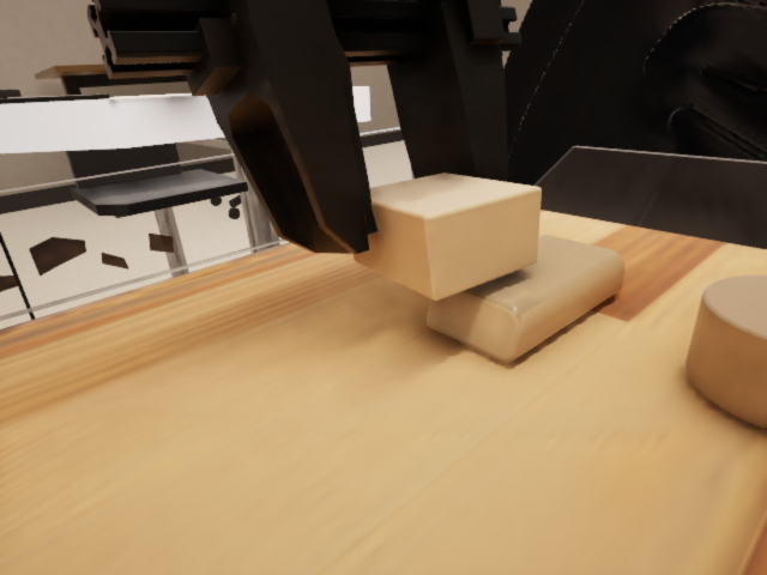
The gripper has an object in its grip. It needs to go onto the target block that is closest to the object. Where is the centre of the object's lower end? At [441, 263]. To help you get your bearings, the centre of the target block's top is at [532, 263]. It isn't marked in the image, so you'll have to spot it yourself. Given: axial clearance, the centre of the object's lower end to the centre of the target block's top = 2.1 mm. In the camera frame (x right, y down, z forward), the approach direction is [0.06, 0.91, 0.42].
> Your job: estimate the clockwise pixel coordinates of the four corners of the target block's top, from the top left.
[435, 277], [542, 232], [623, 250], [517, 308]

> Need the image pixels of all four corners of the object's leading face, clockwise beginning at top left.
[352, 262], [445, 235], [538, 264], [435, 303]

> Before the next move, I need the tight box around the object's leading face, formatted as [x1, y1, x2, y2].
[352, 235, 538, 303]

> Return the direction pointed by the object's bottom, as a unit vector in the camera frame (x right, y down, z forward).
[0.07, 0.92, 0.40]

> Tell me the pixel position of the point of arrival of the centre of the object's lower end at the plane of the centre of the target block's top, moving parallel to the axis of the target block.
[441, 272]

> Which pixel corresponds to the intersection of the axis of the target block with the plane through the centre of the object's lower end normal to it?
[533, 254]

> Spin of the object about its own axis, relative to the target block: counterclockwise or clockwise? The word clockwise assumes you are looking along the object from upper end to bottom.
clockwise

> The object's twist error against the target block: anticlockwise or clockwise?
The twist error is clockwise.

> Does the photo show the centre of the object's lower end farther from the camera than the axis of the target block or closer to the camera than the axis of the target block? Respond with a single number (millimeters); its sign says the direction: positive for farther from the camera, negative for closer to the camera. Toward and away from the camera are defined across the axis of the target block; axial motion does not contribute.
-6.1

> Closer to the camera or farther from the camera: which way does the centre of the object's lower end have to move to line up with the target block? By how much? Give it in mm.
farther, 6.1 mm

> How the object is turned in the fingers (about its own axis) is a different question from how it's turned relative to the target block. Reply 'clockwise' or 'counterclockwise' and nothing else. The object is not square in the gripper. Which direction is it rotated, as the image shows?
clockwise

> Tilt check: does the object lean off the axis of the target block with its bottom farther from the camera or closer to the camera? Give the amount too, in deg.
closer, 1 deg
